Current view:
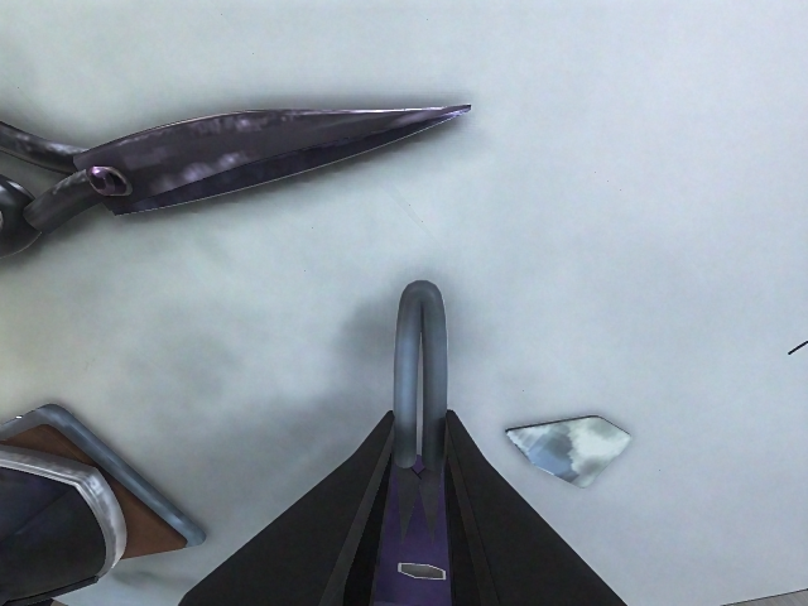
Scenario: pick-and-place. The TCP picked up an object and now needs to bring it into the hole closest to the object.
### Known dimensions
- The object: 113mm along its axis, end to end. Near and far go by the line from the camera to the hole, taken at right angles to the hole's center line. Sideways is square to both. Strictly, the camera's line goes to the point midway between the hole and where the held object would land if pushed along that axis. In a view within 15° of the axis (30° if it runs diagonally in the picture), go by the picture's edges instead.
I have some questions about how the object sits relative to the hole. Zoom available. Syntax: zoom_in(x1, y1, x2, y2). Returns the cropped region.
zoom_in(330, 400, 510, 580)
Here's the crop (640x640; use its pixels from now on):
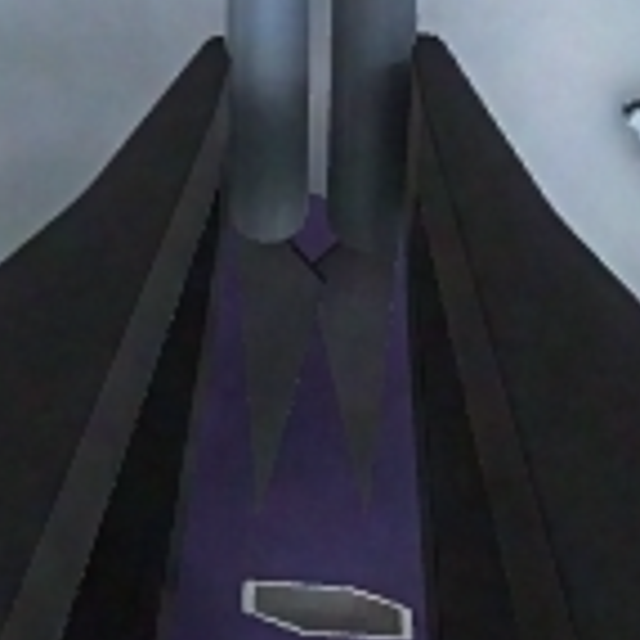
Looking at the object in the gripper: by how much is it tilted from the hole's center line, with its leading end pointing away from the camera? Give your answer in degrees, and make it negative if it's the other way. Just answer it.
-3
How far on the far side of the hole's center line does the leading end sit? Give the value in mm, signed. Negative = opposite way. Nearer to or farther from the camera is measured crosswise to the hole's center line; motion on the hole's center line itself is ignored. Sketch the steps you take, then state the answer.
Leading end at x=312, y=518, hole at x=328, y=610
Gap along the axis ≈ 4.7 mm
Pushed straight in, it lands at x=302, y=538
Its miss has a component of 33.1 px away from the camera
Scale that way ≈ 9.32 px/mm
Offset = 33.1 / 9.32 = 3.6 mm
So: 3.6
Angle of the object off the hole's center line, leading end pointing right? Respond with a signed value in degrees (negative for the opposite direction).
19
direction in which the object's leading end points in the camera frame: [0.00, 0.98, 0.21]
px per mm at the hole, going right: 10.3
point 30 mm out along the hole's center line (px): x=407, y=470
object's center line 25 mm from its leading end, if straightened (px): x=374, y=398
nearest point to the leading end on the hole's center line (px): x=339, y=590
